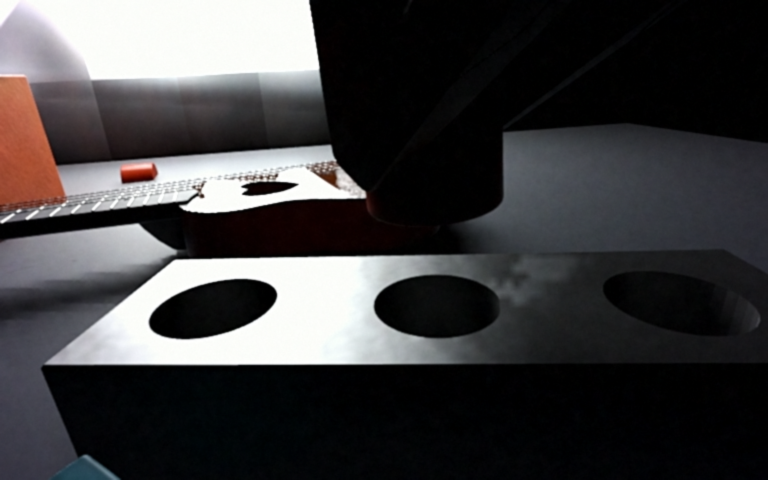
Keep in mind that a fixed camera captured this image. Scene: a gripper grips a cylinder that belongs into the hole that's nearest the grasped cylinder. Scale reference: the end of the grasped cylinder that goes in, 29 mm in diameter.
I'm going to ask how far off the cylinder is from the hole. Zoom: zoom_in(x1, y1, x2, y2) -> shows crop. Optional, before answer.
zoom_in(260, 90, 590, 420)
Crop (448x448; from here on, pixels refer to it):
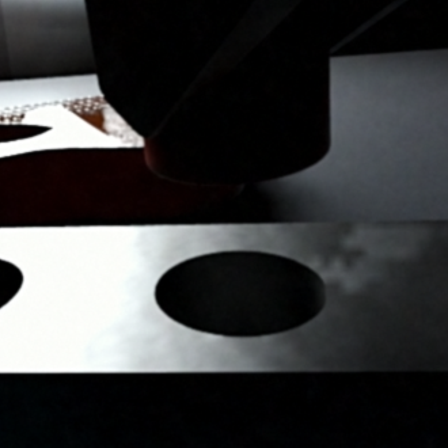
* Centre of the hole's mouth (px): (239, 287)
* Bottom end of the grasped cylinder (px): (236, 154)
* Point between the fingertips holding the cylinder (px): (203, 94)
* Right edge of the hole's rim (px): (327, 288)
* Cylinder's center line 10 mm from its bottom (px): (232, 92)
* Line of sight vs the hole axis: 60°
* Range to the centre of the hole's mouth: 10.2 cm
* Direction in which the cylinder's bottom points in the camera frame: [0.12, 0.92, 0.38]
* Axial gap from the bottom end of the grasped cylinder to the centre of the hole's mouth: 24 mm
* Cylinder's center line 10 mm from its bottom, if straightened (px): (236, 91)
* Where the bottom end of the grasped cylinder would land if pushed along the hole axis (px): (237, 286)
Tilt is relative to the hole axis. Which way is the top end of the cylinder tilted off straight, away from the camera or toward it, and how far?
Toward the camera, 2 degrees
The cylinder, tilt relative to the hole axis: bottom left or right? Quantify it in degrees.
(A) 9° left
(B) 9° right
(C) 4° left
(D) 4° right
D
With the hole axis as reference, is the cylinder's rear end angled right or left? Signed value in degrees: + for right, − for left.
-4
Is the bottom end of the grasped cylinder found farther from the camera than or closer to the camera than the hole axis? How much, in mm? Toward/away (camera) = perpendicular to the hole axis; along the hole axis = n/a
Farther, 1 mm
